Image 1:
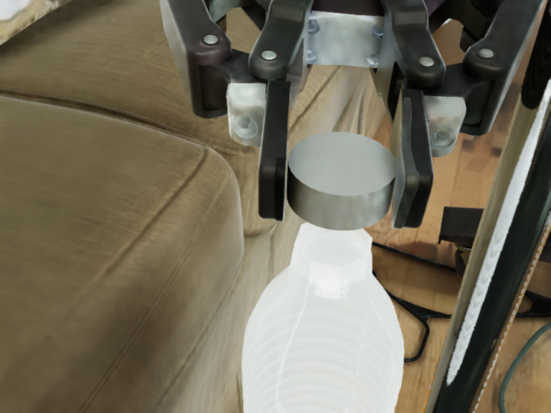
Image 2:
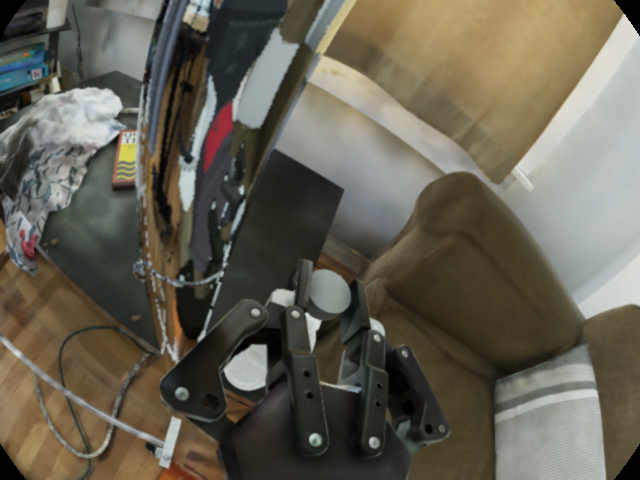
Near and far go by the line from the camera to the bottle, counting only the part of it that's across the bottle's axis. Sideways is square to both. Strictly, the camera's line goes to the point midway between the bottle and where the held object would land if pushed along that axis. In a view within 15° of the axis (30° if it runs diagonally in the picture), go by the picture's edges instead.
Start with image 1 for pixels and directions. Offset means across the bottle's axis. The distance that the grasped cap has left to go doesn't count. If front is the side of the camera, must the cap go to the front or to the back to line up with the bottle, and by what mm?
To the back, 3.0 mm.
